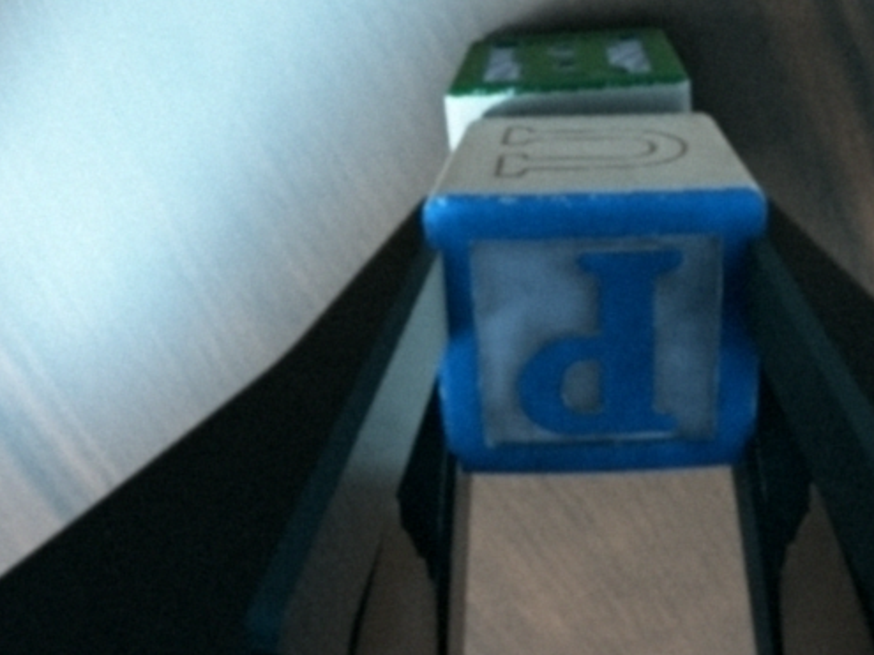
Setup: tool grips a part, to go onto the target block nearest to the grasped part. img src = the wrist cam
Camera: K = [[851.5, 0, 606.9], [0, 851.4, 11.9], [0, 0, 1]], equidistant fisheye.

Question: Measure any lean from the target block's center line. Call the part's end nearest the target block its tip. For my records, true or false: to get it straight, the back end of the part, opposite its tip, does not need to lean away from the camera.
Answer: False
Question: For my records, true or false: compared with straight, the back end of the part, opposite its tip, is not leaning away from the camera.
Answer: True
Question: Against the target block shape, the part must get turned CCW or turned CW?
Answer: CCW
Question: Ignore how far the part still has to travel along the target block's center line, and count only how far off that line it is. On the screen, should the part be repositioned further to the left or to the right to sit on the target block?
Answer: It should be repositioned further to the left.
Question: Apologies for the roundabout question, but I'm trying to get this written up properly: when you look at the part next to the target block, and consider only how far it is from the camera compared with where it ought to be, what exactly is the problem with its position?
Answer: It's too far from the camera
